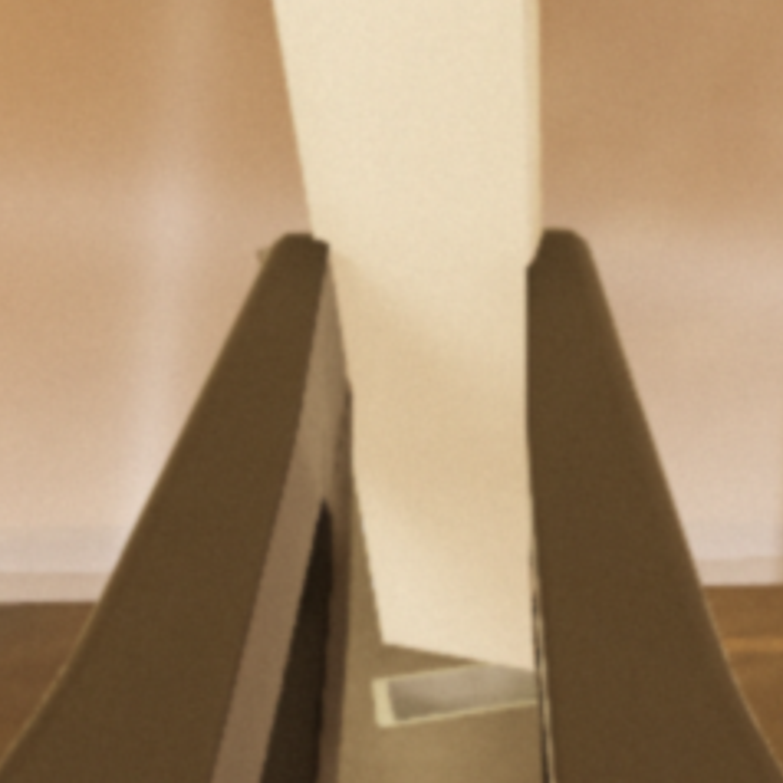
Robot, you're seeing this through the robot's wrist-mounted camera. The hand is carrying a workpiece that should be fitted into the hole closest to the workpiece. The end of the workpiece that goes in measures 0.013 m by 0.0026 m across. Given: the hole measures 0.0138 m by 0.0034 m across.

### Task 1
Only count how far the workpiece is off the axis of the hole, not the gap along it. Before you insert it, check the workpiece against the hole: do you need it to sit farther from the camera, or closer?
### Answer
Closer
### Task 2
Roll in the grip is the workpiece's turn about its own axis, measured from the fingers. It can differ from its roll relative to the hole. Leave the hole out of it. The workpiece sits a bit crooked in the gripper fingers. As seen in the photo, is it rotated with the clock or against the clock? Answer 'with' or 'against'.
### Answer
with
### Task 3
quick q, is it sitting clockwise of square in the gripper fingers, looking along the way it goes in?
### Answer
yes
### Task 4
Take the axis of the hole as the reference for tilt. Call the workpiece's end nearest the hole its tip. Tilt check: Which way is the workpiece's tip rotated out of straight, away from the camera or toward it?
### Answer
The tip is rotated 5° toward the camera.
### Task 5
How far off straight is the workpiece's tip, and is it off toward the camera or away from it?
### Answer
5°, toward the camera
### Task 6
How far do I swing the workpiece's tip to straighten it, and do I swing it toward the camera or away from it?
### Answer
5°, away from the camera
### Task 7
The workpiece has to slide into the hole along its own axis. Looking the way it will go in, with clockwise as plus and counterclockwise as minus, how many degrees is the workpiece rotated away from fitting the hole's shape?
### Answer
+21°
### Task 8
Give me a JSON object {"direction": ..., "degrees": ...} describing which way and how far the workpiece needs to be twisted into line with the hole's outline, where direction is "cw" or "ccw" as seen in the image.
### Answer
{"direction": "ccw", "degrees": 21}
